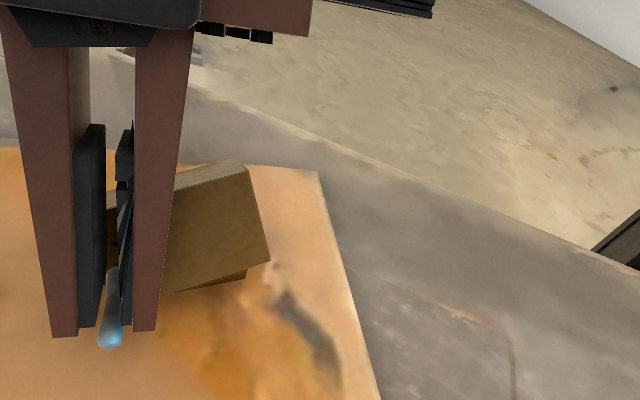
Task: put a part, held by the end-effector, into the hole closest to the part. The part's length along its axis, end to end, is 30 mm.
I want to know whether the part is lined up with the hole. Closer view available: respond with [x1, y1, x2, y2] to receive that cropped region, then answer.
[40, 210, 190, 360]
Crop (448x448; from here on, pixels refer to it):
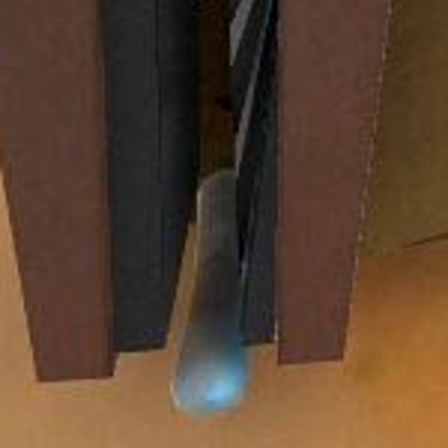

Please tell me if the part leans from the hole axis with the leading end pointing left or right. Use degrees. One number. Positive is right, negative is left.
-1.9

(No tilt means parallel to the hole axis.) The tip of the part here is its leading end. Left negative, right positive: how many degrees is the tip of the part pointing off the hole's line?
-1.9°

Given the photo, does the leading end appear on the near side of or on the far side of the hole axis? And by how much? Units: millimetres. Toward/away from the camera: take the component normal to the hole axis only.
Far side, 5 mm

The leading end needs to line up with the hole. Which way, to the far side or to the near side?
Near side

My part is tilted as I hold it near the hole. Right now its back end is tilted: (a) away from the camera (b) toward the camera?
a

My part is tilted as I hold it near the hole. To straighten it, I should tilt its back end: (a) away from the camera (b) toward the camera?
b

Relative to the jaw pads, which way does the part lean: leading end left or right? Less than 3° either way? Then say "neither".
neither
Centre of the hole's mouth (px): (231, 126)
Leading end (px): (228, 185)
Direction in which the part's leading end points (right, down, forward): [-0.35, -0.34, 0.87]
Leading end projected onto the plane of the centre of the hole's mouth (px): (229, 180)
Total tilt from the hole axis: 4.5°
